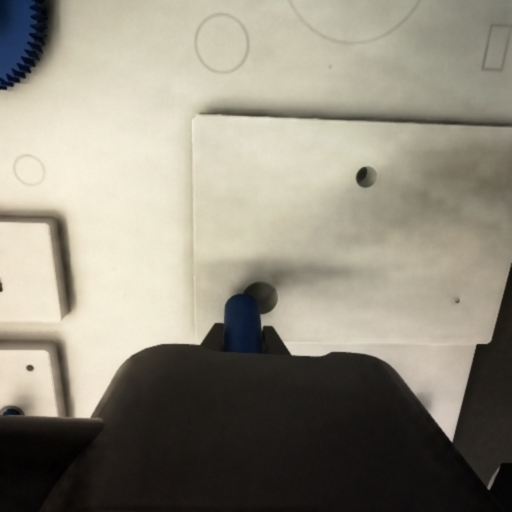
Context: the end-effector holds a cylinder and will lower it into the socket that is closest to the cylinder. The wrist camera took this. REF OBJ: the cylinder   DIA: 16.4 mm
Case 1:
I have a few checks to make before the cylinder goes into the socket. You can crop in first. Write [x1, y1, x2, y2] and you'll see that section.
[170, 230, 300, 360]
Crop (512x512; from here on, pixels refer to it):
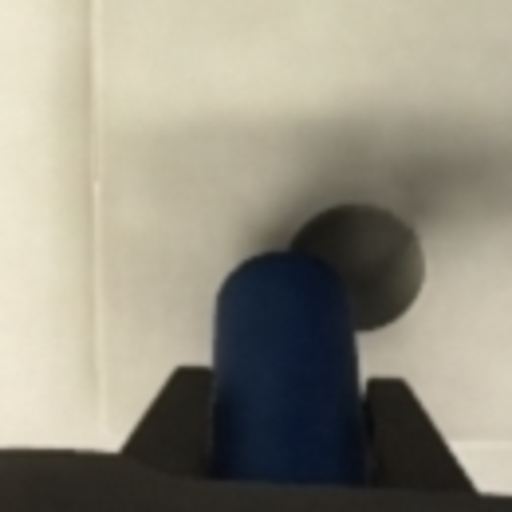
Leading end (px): (283, 308)
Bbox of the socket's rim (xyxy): [285, 205, 424, 332]
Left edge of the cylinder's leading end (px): (214, 313)
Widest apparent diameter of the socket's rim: 140 px
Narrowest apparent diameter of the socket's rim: 125 px
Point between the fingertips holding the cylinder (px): (274, 406)
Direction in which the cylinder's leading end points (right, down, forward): [-0.04, -0.43, 0.90]
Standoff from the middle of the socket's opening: 3.2 mm
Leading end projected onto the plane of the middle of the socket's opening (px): (283, 296)
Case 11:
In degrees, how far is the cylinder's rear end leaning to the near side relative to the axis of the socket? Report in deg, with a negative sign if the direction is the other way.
-6.0
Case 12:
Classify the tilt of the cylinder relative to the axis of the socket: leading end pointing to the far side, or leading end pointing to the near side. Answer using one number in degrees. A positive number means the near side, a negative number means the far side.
6.0
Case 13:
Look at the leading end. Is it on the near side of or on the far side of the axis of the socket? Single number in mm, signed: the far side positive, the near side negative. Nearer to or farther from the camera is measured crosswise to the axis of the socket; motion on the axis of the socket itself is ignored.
2.7
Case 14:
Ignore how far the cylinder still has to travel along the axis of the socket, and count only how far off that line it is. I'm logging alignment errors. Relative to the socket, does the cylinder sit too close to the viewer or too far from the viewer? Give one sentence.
It sits too far from the viewer.
